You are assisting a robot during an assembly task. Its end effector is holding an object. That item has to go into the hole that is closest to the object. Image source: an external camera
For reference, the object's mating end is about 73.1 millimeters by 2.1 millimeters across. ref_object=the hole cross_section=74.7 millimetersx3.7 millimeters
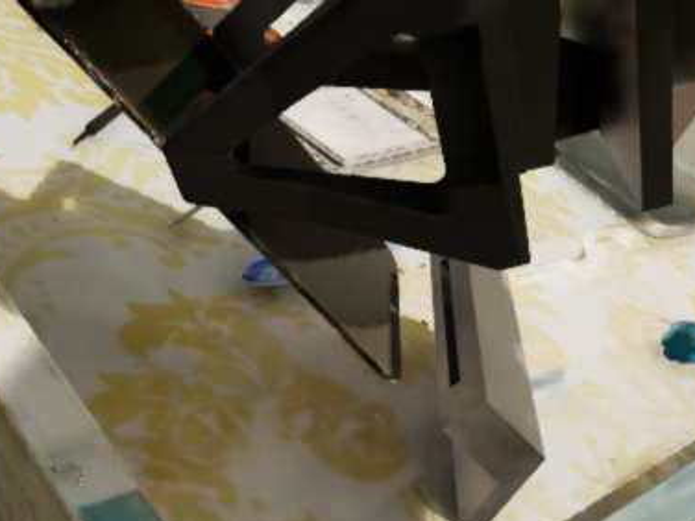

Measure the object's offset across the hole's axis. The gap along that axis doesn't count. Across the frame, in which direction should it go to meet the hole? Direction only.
right
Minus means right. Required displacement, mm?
-12 mm
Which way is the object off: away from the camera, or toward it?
toward
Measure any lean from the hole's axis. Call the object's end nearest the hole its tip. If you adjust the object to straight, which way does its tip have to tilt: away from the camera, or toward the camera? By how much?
Toward the camera, 3 degrees
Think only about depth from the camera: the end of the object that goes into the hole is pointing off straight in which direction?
Away from the camera
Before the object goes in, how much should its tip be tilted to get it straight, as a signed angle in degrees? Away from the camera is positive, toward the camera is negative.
-3°
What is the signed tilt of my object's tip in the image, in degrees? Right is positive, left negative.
-3°
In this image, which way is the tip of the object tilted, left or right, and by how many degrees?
Left, 3 degrees
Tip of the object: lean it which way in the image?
Right
